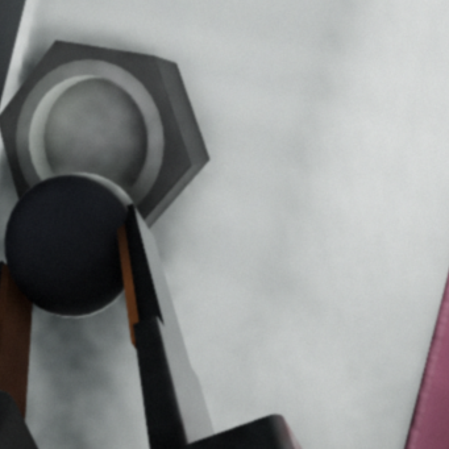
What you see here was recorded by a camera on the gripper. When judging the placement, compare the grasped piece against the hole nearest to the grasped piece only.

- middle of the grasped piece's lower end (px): (82, 237)
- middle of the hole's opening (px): (85, 140)
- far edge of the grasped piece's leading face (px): (23, 252)
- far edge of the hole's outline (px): (30, 157)
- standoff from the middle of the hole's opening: 17.4 mm
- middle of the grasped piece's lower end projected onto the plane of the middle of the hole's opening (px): (101, 228)
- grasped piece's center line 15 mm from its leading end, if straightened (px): (61, 246)
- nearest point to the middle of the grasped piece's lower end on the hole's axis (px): (64, 142)
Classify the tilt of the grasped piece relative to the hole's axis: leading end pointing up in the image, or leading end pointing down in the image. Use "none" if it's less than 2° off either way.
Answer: none
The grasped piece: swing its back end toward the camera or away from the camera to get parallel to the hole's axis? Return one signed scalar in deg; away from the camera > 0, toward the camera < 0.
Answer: 11
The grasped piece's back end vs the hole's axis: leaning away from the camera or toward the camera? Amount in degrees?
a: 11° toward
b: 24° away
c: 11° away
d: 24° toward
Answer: a
